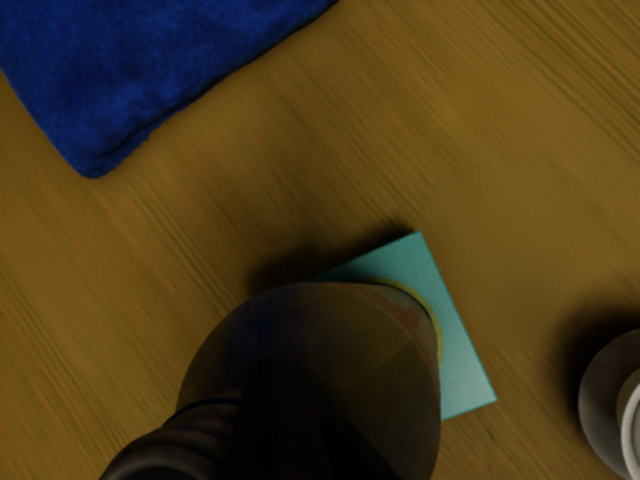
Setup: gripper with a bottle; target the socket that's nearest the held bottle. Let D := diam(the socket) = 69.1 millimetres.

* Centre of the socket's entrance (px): (374, 343)
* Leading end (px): (375, 343)
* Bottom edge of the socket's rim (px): (374, 404)
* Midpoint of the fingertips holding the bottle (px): (224, 436)
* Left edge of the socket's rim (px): (314, 341)
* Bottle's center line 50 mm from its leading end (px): (361, 358)
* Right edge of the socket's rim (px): (437, 346)
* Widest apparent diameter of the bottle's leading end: 122 px
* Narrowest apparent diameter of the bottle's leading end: 115 px
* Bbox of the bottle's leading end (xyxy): [319, 284, 436, 404]
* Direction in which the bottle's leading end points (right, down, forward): [0.26, 0.10, 0.96]

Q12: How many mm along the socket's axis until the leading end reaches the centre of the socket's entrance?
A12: Unclear from nearly end-on: roughly 0 to 19 mm. A side view would help.
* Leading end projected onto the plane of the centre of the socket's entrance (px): (376, 341)

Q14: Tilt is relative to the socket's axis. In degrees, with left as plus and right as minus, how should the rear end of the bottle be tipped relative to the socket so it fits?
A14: -4.9°

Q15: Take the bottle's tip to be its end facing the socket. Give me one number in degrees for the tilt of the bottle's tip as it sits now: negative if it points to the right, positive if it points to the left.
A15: -4.9°

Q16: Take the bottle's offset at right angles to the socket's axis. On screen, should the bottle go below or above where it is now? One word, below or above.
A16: below

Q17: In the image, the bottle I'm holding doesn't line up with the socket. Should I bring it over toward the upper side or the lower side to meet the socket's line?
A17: lower

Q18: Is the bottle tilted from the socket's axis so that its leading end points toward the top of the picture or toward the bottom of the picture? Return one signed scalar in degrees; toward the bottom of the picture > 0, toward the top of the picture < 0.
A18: +5.2
